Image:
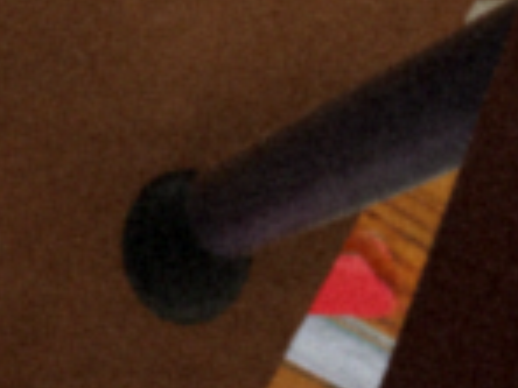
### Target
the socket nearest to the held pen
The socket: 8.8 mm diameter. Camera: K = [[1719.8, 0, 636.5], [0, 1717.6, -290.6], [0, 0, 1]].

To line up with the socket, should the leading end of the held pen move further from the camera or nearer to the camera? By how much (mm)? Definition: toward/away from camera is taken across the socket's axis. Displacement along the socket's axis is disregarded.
1.1 mm nearer
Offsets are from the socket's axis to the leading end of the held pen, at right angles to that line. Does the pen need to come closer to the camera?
Yes.
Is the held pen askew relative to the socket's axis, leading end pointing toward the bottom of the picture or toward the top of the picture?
Down
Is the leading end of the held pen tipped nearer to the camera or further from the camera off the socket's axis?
Further
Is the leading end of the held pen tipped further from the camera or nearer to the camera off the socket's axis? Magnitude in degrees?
7° further
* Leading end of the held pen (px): (222, 211)
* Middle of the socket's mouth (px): (189, 245)
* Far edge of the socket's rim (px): (242, 229)
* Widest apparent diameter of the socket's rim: 134 px
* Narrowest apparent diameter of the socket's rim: 111 px
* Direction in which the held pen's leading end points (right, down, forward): [-0.62, 0.41, 0.67]
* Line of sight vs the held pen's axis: 29°
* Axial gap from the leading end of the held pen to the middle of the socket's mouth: 3.0 mm
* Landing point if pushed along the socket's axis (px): (198, 219)
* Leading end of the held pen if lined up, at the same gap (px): (213, 238)
